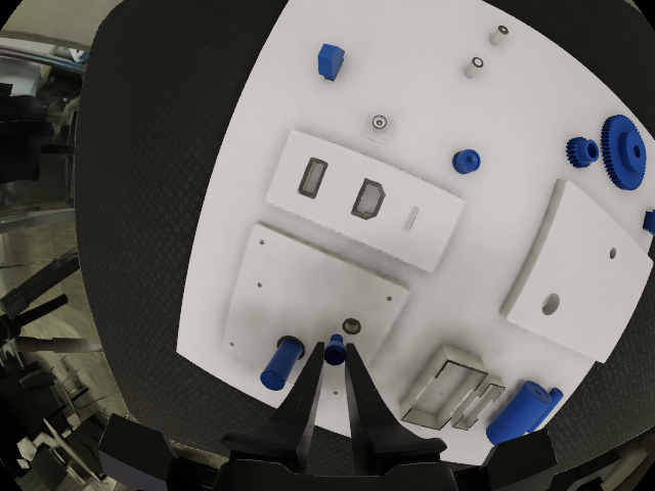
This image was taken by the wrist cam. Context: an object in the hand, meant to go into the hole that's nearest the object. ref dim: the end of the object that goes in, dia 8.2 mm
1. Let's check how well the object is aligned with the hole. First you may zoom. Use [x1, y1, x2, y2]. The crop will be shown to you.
[290, 280, 400, 390]
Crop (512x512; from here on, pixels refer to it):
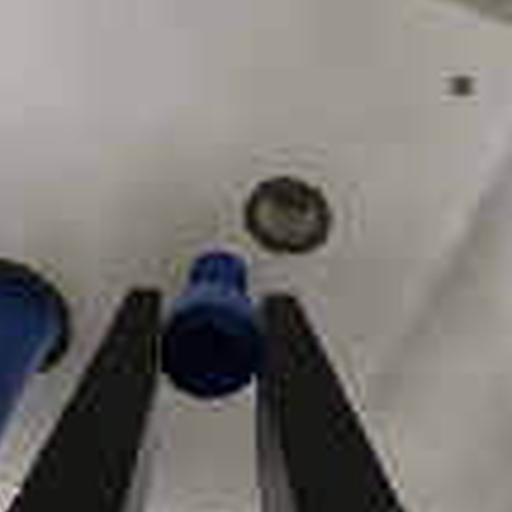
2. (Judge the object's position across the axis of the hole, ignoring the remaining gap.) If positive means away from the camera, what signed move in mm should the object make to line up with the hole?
-7.1 mm
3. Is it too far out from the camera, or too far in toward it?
Too far out from the camera, 7.1 mm.
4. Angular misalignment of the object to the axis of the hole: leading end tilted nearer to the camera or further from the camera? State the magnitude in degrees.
Further, 13°
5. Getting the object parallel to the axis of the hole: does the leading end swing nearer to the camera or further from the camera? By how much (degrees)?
Nearer, 13°
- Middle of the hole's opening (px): (287, 217)
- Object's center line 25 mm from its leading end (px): (210, 343)
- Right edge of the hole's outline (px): (317, 224)
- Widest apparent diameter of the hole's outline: 61 px
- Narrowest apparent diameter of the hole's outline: 53 px
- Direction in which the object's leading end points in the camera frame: [0.07, 0.02, 1.00]
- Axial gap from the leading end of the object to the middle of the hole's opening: 8.9 mm
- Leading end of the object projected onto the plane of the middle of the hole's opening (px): (226, 246)
